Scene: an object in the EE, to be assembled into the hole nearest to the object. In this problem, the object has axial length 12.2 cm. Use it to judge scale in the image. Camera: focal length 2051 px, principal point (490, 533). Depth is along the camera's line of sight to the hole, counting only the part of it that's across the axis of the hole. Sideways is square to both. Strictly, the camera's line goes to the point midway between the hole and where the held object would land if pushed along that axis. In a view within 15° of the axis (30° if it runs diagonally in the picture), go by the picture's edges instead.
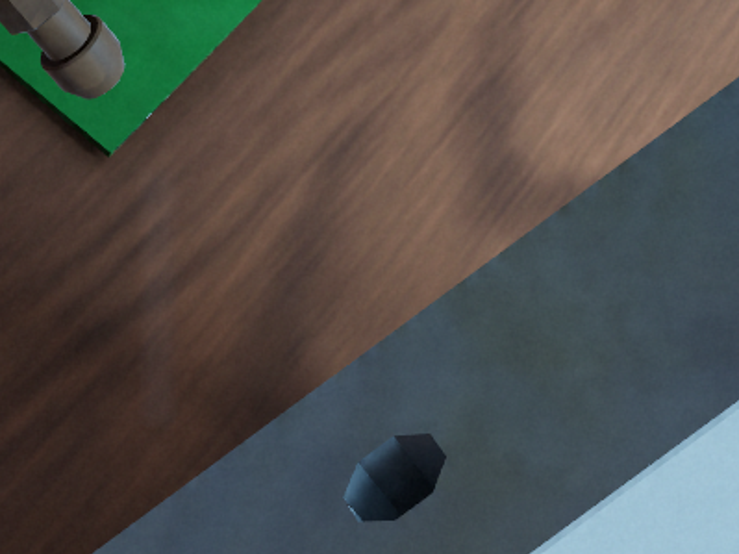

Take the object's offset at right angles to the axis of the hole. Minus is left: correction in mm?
-1.9 mm

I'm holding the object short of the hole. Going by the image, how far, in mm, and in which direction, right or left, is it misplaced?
1.9 mm, right

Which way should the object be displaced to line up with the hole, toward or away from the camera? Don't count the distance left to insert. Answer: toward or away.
toward

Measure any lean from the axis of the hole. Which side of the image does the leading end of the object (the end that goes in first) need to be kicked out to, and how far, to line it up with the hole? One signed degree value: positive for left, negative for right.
3°
